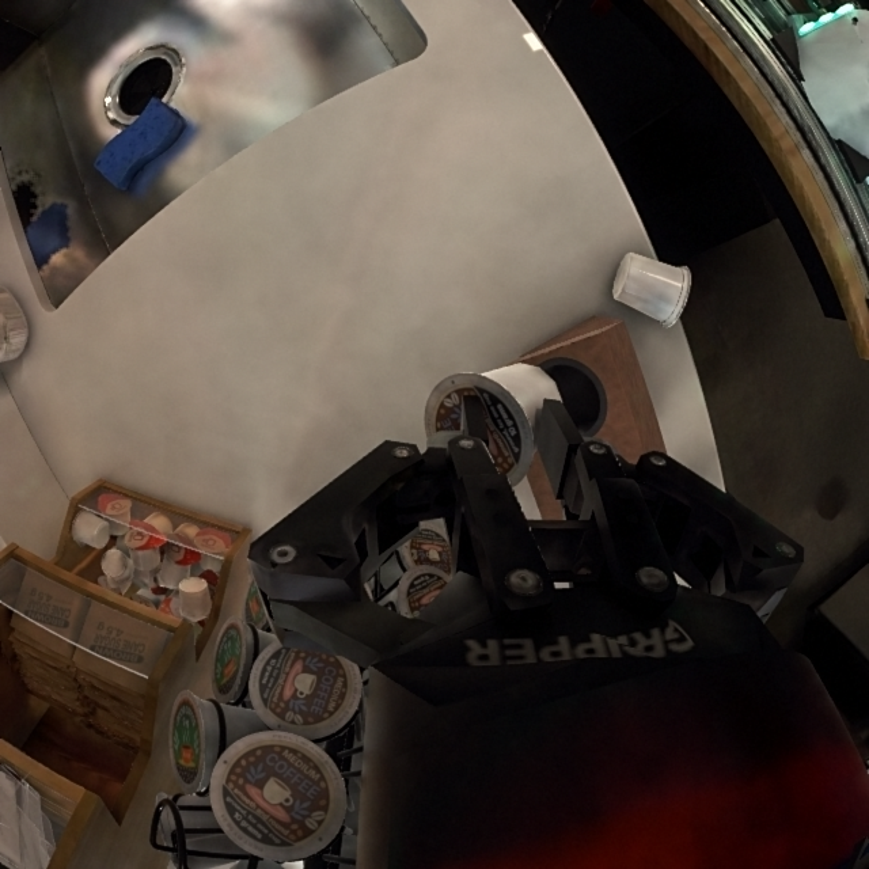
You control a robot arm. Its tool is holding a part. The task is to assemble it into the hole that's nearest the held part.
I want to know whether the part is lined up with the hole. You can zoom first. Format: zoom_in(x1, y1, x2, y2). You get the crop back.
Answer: zoom_in(430, 270, 690, 530)
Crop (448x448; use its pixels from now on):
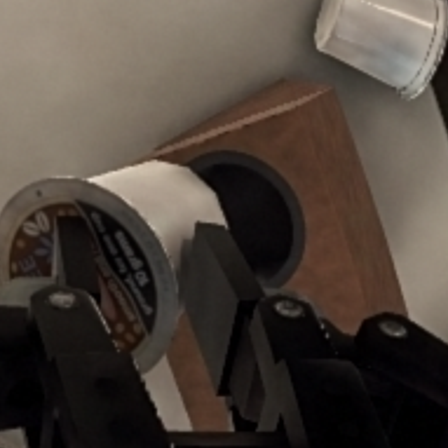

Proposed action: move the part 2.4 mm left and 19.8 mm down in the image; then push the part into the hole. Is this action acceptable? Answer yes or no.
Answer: Yes. It's already straight, so go ahead.
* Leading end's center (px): [166, 226]
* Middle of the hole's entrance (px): [231, 227]
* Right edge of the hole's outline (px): [292, 242]
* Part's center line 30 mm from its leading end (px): [111, 262]
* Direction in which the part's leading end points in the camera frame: [0.60, -0.35, 0.72]
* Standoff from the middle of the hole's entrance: 61.8 mm
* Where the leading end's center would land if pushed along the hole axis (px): [243, 174]
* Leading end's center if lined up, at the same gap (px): [152, 289]
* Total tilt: 1 degree
